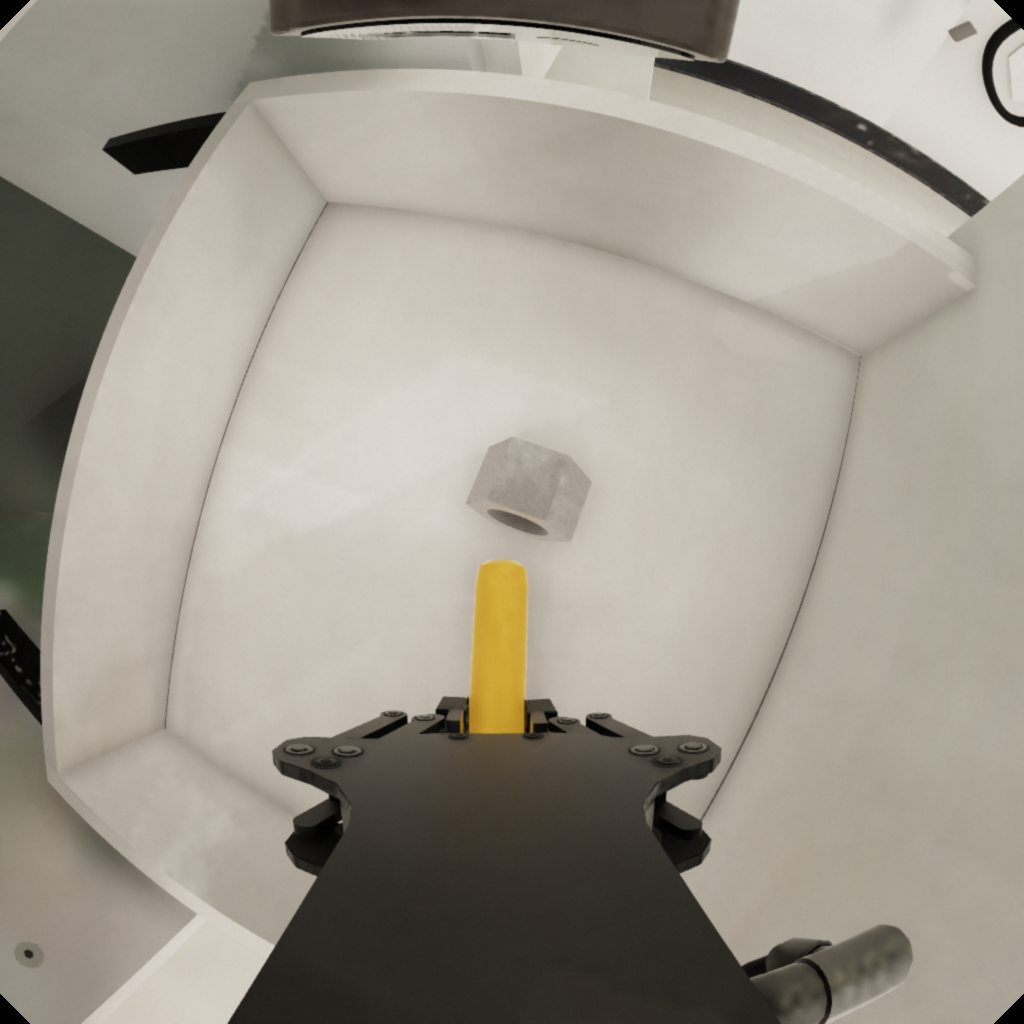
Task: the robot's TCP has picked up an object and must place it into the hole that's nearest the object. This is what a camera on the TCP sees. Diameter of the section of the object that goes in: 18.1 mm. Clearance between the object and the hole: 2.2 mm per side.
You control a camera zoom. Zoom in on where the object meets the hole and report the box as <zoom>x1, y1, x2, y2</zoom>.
<zoom>340, 440, 620, 720</zoom>
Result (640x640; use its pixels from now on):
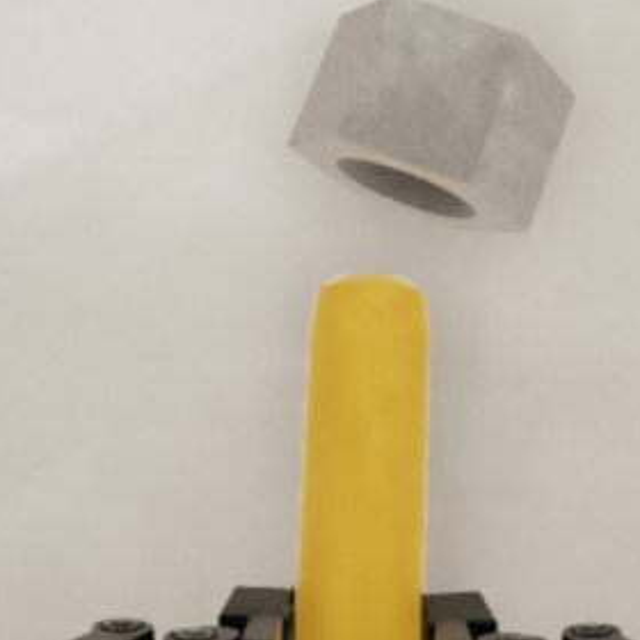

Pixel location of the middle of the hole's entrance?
[405, 189]

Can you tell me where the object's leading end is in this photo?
[371, 277]

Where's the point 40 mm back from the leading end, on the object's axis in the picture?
[361, 546]

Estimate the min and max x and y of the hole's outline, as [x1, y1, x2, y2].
[336, 158, 475, 218]

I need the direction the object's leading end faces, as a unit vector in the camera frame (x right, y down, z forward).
[0.03, -0.97, 0.24]

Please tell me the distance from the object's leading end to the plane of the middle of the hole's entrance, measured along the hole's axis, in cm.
1.4 cm

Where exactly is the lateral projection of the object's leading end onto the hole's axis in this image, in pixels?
[372, 277]

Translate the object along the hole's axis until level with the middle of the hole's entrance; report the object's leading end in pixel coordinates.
[404, 190]

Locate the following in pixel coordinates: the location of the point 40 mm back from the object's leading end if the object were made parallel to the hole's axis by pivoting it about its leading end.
[275, 528]

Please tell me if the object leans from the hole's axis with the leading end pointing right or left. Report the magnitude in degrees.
Left, 19 degrees

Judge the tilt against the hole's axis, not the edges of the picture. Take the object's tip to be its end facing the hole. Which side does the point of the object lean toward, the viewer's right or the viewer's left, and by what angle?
The viewer's left, 19°

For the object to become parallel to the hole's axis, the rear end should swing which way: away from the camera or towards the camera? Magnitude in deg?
Away, 1 degree
